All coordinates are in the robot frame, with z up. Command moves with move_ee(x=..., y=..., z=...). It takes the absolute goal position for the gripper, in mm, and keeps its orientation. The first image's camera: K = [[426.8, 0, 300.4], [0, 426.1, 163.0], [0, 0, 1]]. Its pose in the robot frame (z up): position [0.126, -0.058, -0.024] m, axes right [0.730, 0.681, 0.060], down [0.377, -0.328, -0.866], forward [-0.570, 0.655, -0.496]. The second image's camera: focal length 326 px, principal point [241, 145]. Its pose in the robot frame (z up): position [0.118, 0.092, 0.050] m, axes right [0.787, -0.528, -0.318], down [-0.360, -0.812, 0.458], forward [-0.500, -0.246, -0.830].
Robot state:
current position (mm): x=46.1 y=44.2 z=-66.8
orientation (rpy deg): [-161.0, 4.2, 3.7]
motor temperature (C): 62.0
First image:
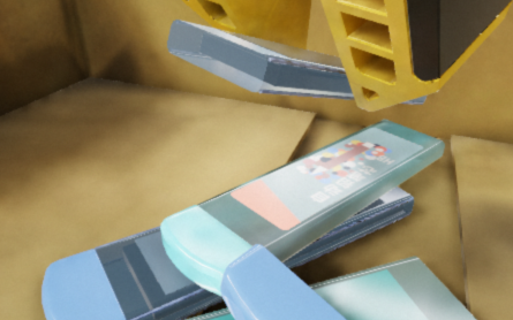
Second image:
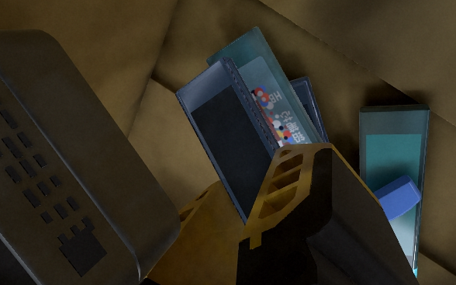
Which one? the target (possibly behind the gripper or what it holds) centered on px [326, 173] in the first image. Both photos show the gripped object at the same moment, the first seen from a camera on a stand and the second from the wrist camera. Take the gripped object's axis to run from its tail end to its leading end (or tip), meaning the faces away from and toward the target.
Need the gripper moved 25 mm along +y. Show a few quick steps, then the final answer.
Now at x=46.1 y=44.2 z=-66.8
Move by x=0.0 y=25.0 z=0.0
x: 46.1 + 0.0 = 46.1
y: 44.2 + 25.0 = 69.2
z: -66.8 + 0.0 = -66.8
Answer: move_ee(x=46.1, y=69.2, z=-66.8)
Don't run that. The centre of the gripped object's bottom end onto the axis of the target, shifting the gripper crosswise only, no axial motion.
move_ee(x=51.8, y=41.4, z=-66.8)
